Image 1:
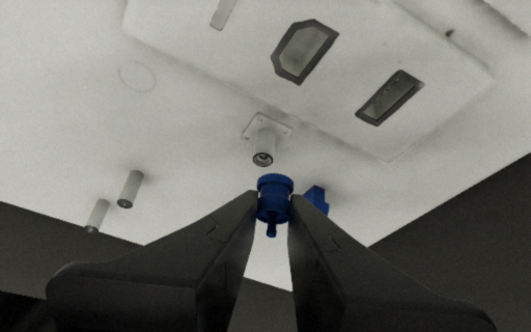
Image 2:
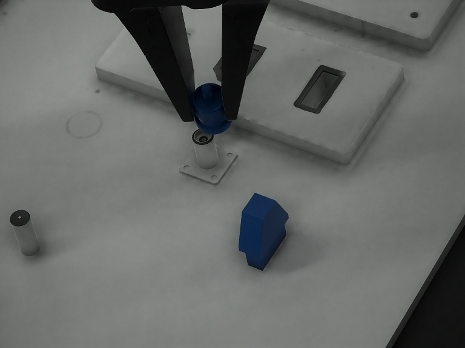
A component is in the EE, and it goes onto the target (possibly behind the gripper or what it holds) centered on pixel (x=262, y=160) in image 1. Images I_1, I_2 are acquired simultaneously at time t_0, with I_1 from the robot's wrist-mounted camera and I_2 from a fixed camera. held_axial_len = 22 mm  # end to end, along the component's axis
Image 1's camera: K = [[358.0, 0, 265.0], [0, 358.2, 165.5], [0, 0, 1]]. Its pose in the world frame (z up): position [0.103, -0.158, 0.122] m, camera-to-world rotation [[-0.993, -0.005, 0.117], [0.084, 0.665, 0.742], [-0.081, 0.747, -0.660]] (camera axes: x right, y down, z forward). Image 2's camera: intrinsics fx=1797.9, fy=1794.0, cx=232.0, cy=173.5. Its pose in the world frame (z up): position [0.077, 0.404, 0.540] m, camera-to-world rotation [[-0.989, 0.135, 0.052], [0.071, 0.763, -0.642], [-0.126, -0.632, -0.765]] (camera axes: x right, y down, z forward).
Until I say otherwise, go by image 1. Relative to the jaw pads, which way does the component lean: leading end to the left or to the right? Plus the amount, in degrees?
0.2° right
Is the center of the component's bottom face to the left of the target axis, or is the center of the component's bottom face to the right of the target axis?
right
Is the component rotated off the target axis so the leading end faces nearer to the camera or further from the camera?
nearer
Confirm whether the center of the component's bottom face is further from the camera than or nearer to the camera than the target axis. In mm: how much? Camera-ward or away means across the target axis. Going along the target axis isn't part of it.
0.5 mm further
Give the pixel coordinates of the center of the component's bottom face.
(275, 182)
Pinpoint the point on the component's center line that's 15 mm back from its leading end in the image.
(272, 217)
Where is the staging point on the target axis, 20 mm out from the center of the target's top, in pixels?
(258, 200)
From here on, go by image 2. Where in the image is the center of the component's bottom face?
(214, 118)
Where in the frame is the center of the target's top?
(202, 135)
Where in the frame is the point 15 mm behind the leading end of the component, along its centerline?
(208, 98)
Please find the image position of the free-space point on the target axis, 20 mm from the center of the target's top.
(195, 101)
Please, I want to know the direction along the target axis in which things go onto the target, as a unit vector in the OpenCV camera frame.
[0.13, 0.63, 0.76]
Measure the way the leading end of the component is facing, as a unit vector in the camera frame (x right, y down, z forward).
[0.14, 0.49, 0.86]
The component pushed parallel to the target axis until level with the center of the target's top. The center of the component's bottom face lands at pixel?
(217, 136)
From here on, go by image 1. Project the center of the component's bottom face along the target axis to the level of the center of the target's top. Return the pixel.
(277, 162)
